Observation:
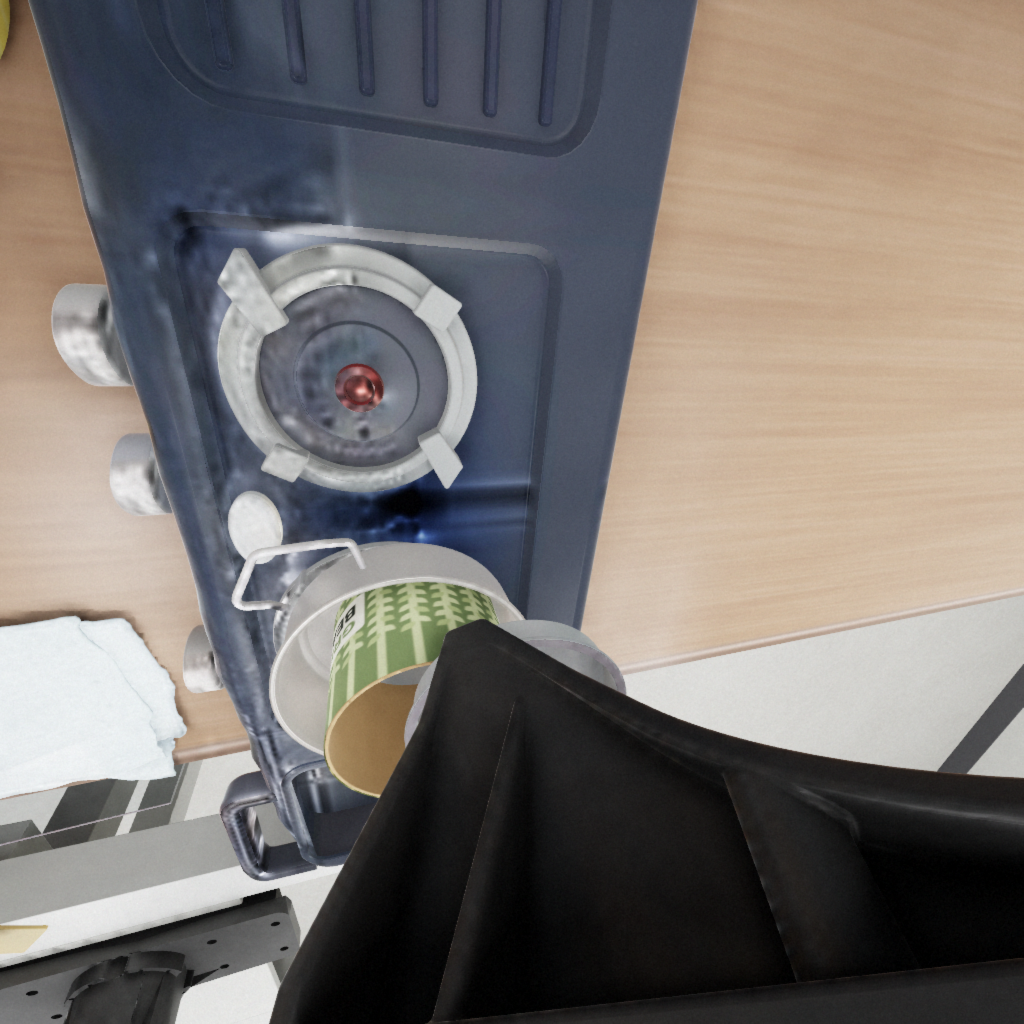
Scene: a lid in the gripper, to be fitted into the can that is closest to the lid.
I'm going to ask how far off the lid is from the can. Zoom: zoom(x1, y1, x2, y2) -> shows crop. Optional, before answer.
zoom(230, 460, 790, 1020)
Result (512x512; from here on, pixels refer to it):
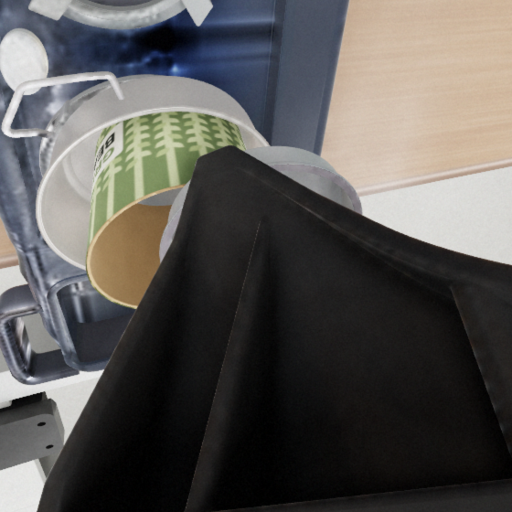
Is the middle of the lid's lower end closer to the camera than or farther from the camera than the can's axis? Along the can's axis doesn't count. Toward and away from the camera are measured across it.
Closer
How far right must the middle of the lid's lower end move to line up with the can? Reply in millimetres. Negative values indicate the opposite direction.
-26.5
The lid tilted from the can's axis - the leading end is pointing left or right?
Right
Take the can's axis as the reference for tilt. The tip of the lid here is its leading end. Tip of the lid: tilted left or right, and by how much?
Right by 4°
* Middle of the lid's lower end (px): (258, 213)
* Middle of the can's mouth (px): (184, 251)
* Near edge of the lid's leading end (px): (247, 148)
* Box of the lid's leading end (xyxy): [167, 144, 342, 271]
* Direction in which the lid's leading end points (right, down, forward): [-0.21, -0.48, 0.85]
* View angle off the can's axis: 54°
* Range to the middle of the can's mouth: 16.3 cm
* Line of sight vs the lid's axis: 52°
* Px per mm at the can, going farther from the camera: 1.9
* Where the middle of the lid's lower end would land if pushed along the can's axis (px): (255, 204)
